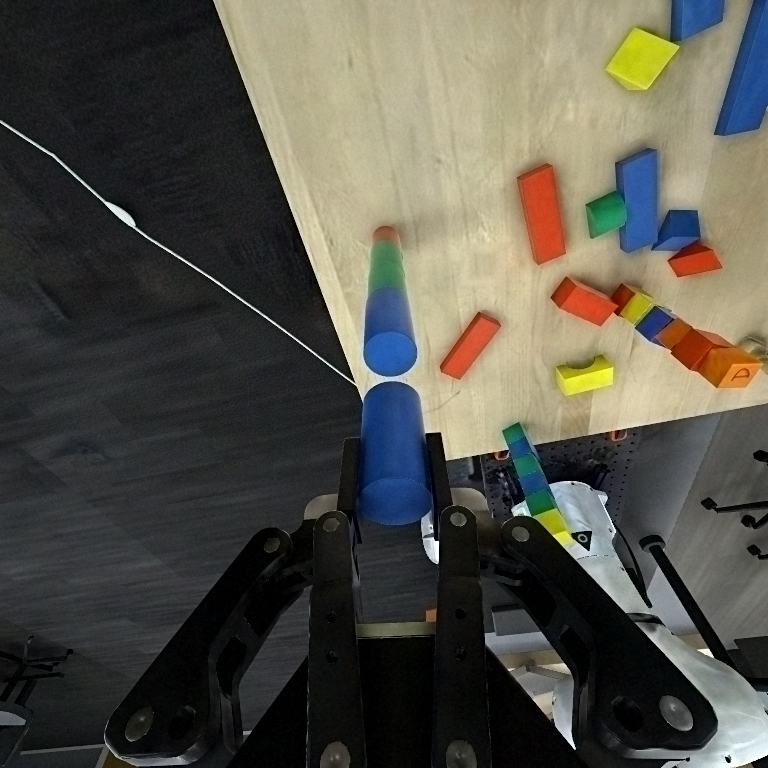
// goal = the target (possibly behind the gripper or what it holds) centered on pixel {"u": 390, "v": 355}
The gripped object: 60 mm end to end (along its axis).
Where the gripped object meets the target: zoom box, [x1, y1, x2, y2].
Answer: [260, 270, 510, 520]
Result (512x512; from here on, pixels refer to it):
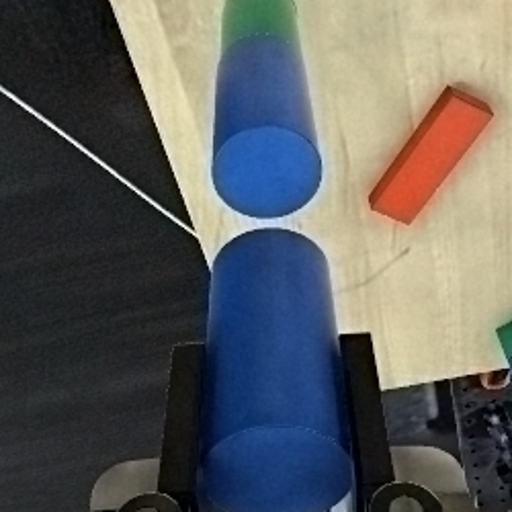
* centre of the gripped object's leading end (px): [270, 274]
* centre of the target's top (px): [267, 175]
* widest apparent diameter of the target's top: 112 px
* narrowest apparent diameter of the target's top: 94 px
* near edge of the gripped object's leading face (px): [267, 226]
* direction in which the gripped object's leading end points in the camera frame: [-0.01, -0.59, 0.80]
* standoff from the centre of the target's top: 25 mm
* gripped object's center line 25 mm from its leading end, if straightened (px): [274, 347]
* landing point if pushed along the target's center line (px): [266, 215]

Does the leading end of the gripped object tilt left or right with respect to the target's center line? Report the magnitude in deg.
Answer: 1 deg right

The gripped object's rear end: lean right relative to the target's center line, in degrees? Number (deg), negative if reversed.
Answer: -1

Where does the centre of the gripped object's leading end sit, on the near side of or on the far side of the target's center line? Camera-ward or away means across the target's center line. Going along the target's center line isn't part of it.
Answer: far side

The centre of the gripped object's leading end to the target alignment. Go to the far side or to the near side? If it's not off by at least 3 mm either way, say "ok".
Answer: near side
